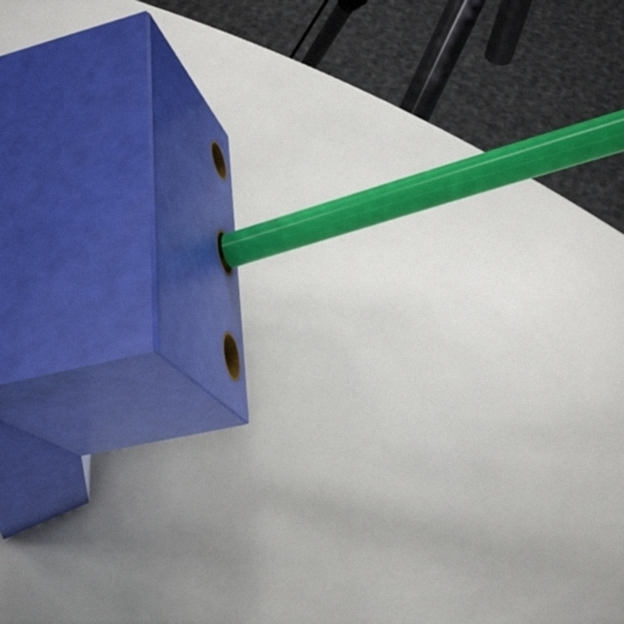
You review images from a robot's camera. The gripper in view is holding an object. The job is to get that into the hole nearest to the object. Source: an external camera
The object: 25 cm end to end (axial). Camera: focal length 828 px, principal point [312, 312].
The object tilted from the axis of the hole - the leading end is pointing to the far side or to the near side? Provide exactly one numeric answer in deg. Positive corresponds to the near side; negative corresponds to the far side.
-4
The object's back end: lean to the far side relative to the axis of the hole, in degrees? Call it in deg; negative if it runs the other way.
-4
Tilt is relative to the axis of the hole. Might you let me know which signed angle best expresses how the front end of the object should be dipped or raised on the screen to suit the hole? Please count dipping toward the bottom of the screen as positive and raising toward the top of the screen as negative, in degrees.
-3°
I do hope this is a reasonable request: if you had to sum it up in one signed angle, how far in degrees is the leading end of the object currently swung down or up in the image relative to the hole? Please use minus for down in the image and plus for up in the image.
-3°
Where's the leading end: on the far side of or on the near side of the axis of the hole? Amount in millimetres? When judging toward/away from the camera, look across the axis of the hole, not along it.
0.0 mm
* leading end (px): [229, 251]
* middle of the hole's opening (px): [225, 252]
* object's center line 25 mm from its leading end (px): [326, 222]
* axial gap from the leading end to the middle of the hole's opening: 1.1 mm
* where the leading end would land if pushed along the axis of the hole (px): [224, 252]
